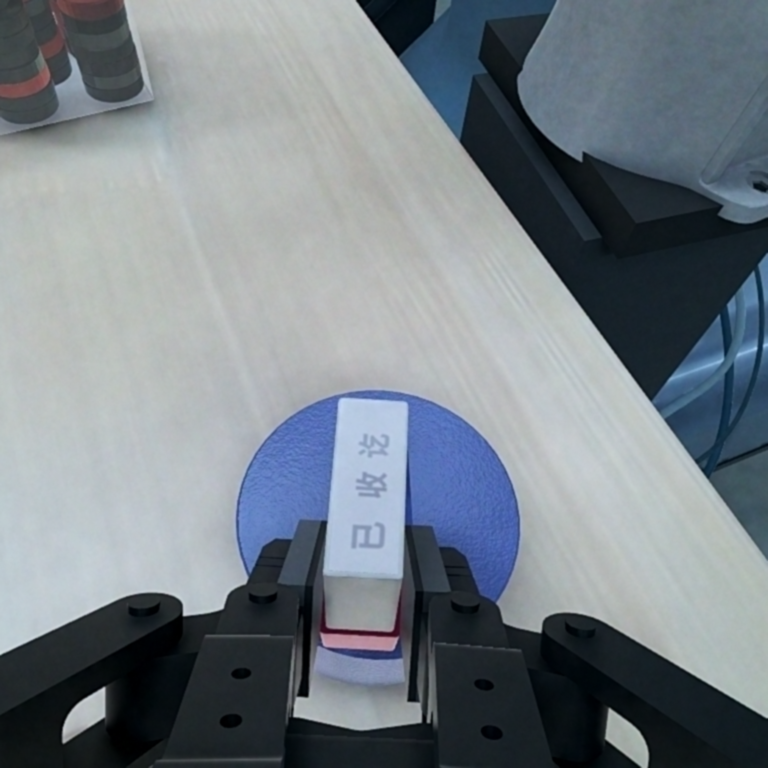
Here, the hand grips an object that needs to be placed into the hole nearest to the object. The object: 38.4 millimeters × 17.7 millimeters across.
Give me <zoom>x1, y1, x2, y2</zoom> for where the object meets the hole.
<zoom>110, 290, 570, 750</zoom>
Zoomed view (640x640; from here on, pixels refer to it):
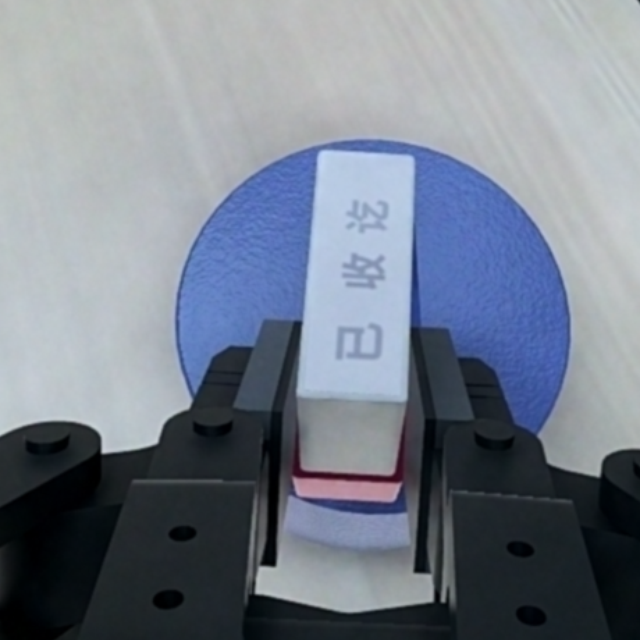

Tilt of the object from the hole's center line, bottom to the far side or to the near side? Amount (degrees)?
far side, 4°

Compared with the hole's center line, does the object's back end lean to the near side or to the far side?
near side

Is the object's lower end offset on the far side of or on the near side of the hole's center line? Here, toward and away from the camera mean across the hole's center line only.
near side

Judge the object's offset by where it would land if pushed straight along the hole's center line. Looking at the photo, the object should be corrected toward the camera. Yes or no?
No

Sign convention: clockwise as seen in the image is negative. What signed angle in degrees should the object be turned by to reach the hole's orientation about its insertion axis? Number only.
5

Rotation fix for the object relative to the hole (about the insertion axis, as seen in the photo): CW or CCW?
CCW

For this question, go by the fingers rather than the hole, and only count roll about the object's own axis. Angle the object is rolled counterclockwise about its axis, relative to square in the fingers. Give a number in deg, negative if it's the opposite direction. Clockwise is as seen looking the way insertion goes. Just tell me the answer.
-1
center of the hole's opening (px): (375, 304)
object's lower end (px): (352, 390)
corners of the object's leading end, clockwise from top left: (313, 289), (403, 295), (395, 502), (295, 496)
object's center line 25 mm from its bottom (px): (354, 354)
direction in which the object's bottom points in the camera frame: [-0.04, 0.48, 0.87]

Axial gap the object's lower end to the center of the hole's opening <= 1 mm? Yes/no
no
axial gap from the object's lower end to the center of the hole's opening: 10.4 mm
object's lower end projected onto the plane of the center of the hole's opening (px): (349, 407)
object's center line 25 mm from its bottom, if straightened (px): (360, 343)
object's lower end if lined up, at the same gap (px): (379, 283)
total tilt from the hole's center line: 5°
